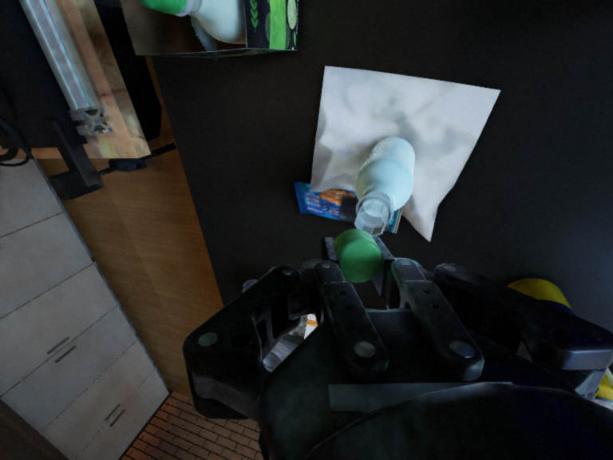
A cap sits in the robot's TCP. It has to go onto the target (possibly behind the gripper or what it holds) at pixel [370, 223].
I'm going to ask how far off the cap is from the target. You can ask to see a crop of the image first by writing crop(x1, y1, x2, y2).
crop(300, 180, 410, 290)
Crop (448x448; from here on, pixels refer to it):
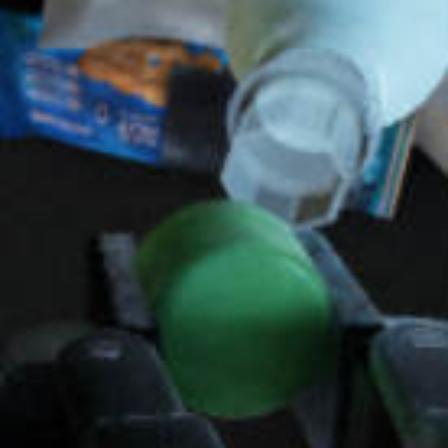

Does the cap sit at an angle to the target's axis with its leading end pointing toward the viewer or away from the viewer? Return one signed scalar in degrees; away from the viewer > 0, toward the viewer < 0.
17

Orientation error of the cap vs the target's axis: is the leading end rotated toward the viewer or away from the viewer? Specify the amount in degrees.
Away, 17 degrees

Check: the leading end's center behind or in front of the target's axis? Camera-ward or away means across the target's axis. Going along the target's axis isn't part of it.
Behind

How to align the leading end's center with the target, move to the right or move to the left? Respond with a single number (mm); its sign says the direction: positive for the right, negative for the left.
4.2
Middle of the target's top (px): [284, 179]
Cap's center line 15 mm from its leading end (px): [238, 328]
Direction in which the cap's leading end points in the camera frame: [-0.02, -0.32, 0.95]
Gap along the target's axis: 25.3 mm
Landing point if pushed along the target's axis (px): [249, 199]
